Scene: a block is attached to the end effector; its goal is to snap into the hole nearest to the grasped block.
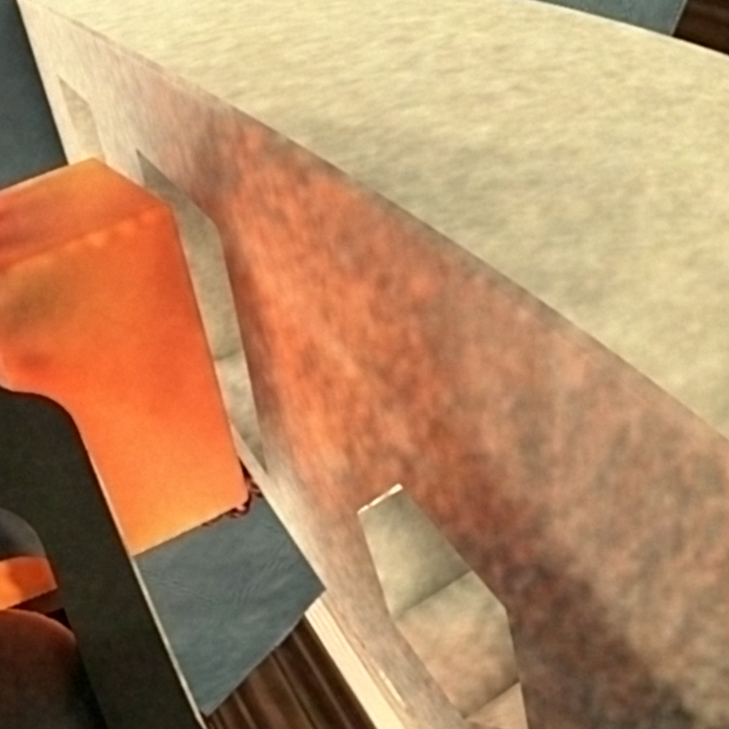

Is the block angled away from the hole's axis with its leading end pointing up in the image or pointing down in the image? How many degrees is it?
up, 2 degrees

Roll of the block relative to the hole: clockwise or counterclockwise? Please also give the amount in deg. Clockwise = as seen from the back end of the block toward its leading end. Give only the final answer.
counterclockwise, 7 degrees

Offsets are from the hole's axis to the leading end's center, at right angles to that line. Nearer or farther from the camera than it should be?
nearer

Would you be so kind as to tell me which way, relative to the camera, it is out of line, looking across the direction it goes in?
Toward the camera

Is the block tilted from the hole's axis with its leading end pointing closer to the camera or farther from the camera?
farther

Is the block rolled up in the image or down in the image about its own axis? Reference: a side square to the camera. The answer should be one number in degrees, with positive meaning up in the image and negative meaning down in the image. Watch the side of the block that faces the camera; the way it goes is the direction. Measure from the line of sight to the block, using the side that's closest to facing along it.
-31
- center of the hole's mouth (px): x=203, y=315
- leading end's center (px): x=174, y=325
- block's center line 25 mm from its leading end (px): x=43, y=383
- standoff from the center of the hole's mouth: 8.8 mm
